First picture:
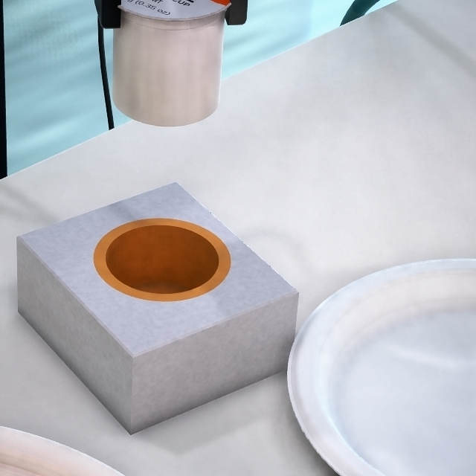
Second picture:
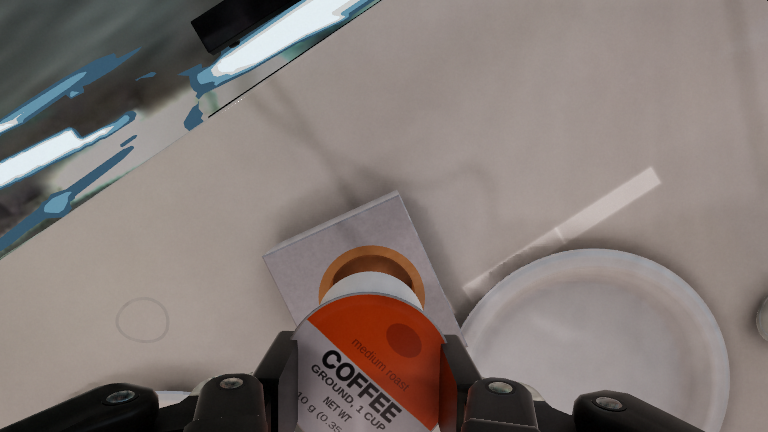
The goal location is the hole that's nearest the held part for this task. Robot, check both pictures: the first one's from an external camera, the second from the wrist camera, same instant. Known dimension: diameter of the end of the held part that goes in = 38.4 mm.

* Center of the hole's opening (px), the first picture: (162, 258)
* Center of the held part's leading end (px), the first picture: (165, 100)
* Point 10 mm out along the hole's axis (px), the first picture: (163, 237)
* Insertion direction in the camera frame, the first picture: [-0.06, 0.80, 0.59]
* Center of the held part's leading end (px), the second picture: (370, 324)
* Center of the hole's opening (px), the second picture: (371, 297)
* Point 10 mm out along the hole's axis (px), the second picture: (371, 303)
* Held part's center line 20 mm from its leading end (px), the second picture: (369, 344)
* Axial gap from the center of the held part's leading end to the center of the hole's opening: 64.5 mm
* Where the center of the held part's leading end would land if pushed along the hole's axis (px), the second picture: (372, 280)
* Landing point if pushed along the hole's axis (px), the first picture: (160, 244)
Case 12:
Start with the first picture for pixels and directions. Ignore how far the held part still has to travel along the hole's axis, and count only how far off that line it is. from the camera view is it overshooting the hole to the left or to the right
to the left
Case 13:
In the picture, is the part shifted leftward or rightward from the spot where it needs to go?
It's shifted leftward.
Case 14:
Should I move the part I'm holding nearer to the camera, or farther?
I should move it nearer.
